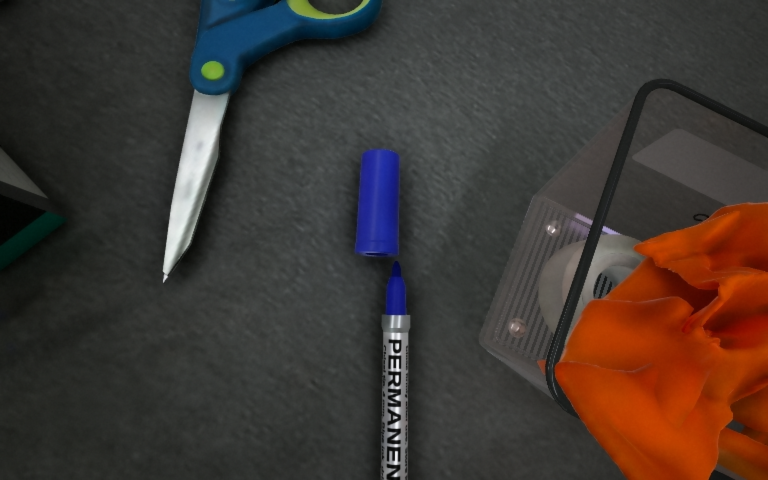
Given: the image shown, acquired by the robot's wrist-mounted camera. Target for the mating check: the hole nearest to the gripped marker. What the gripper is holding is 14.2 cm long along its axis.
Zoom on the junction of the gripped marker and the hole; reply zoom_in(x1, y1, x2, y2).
zoom_in(360, 240, 460, 340)
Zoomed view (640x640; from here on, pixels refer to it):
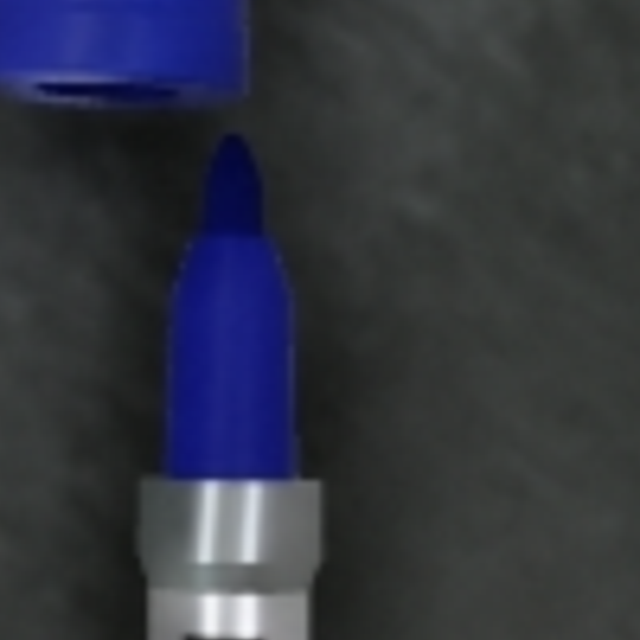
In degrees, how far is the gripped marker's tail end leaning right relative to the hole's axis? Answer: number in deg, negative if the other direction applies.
1
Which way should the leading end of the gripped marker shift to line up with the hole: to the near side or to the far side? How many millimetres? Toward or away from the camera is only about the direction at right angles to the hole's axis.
Can't tell exactly from this view: somewhere between 10 mm to the near side and 5 mm to the far side. I'd look again from closer, or from another side.
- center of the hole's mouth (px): (106, 91)
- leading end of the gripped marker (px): (233, 136)
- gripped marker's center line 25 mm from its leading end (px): (228, 510)
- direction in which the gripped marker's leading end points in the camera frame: [0.02, -0.98, 0.19]
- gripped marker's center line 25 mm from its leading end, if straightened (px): (219, 509)
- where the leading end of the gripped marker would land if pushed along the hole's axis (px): (234, 99)
